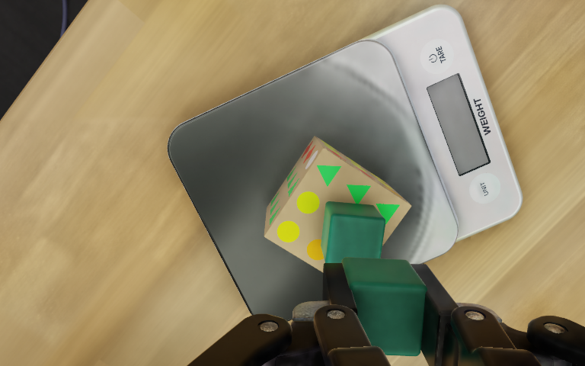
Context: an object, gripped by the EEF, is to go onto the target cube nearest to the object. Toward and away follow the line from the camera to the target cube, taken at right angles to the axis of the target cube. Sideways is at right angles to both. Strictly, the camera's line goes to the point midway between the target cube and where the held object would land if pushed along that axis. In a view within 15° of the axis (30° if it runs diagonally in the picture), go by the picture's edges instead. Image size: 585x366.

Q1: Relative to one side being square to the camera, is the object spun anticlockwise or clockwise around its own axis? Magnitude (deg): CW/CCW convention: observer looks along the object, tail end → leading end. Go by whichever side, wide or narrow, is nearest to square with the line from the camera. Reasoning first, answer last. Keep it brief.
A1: Across its leading end, its midline runs from (339, 286) to (405, 289)
Square to the camera, that would run from (341, 300) to (403, 275)
So it's rolled about 26° clockwise
So: clockwise, 26 deg

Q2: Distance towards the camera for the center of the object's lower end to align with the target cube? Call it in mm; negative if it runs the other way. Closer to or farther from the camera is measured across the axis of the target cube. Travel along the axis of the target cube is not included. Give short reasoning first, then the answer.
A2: Leading end at (372, 288), target cube at (355, 243)
Gap along the axis ≈ 34.8 mm
Pushed straight on, it lands at (356, 254)
Its miss has a component of 10.2 px further from the camera
Scale that way ≈ 2.03 px/mm
Offset = 10.2 / 2.03 = 5.0 mm
So: 5.0

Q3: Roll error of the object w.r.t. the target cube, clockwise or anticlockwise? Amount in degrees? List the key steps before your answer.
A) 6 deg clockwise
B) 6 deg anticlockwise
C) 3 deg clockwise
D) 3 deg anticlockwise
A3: Across its leading end, its midline runs from (339, 286) to (405, 289)
Matched to the target cube, that would run from (339, 285) to (405, 291)
So it's rolled about 3° anticlockwise
So: D

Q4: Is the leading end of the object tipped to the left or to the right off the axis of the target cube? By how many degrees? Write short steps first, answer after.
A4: Leading end at (372, 288)
20 mm back along its center line: (383, 313)
If it were straight, that would be at (384, 314)
The difference has a component of 0.9 px to the left
At about 2.95 px/mm, that's 0.9 / 2.95 = 0.3 mm
Its tail end leans asin(0.3 / 20) = 1° that way, so its leading end points to the right
So: right, 1 deg

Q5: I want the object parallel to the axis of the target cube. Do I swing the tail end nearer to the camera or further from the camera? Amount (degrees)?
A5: further, 2 deg

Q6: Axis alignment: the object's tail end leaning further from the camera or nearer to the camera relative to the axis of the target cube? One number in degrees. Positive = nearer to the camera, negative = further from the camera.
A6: 2
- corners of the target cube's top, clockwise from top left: (331, 214), (386, 219), (379, 271), (325, 266)
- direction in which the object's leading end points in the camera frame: [0.00, -0.19, 0.98]
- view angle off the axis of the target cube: 23 deg
